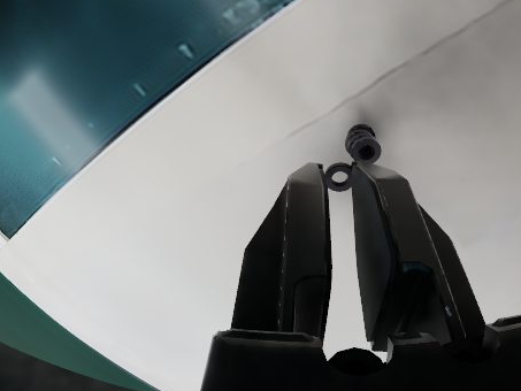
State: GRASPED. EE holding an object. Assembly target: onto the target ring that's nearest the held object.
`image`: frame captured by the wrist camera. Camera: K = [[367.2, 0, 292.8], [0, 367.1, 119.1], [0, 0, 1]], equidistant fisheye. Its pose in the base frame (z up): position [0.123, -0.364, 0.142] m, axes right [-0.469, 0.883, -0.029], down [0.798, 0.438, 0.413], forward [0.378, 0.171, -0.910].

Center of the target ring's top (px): [366, 152]
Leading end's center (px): [339, 175]
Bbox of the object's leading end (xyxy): [323, 161, 355, 188]
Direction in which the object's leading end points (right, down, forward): [0.04, -0.40, 0.92]

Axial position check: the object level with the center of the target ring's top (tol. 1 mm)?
No
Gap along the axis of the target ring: 5.4 mm
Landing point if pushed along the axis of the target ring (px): [338, 166]
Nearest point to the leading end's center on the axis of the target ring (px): [369, 161]

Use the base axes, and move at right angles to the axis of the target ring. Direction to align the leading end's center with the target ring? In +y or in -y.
+y

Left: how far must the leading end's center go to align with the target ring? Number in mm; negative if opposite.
-9.6

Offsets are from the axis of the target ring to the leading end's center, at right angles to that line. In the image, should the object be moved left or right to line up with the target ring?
Right

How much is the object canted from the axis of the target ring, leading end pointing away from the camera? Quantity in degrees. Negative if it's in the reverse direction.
1

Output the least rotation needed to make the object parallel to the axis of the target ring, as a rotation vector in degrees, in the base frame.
[-1, 0, 0]

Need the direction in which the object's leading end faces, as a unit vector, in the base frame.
[0.01, 0.02, -1.00]

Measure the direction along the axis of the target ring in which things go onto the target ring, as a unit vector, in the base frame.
[0.00, 0.00, -1.00]

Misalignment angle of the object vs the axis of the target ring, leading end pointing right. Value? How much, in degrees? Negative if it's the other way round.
1

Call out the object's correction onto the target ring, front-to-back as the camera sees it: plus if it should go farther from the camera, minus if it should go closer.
-2.5 mm

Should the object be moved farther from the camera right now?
No
